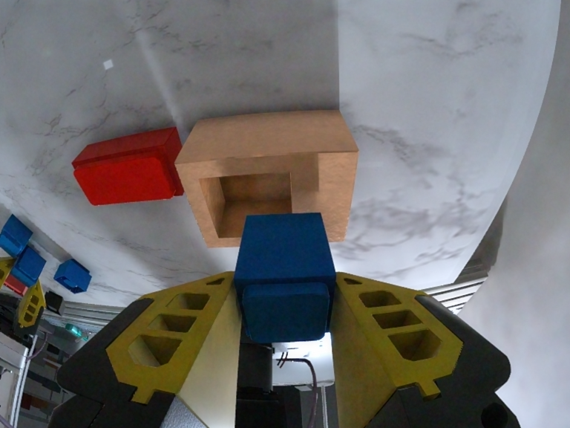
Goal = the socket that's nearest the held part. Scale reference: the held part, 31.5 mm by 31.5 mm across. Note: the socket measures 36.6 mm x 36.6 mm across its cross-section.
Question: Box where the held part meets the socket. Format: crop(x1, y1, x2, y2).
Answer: crop(100, 118, 410, 428)
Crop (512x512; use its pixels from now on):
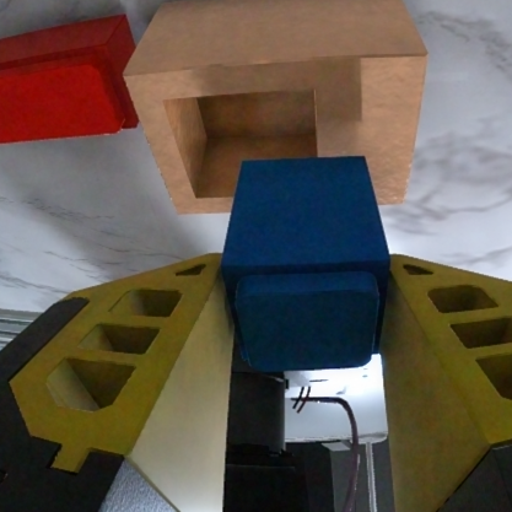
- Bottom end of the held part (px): (305, 207)
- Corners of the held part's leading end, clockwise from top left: (241, 159), (365, 155), (361, 247), (254, 252)
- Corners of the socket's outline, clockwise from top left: (161, 99), (315, 88), (320, 192), (195, 198)
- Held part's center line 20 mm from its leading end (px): (306, 258)
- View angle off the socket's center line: 44 degrees
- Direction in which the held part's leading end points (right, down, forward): [-0.01, -0.50, 0.86]
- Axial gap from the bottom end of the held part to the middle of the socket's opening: 7 mm
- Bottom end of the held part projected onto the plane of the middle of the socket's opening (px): (305, 188)
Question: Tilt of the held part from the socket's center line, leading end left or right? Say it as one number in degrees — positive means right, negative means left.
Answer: 1
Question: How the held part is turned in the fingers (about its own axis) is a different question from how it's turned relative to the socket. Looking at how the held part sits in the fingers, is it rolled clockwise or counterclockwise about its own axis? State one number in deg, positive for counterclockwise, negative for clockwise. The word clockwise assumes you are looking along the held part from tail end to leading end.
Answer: 2
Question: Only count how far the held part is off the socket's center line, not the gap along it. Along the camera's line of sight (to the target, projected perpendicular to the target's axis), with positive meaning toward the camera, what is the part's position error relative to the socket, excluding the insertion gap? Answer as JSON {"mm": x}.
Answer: {"mm": -14}
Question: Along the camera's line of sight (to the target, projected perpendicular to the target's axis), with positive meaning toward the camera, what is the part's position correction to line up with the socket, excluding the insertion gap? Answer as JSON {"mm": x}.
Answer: {"mm": 14}
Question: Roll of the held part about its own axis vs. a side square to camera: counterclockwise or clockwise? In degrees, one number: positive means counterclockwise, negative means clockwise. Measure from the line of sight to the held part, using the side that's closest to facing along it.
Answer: 1
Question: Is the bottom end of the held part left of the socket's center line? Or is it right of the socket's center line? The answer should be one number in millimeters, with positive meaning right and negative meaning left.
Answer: 16
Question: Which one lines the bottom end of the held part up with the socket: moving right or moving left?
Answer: Left
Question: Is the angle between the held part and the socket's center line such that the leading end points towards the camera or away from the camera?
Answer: Away
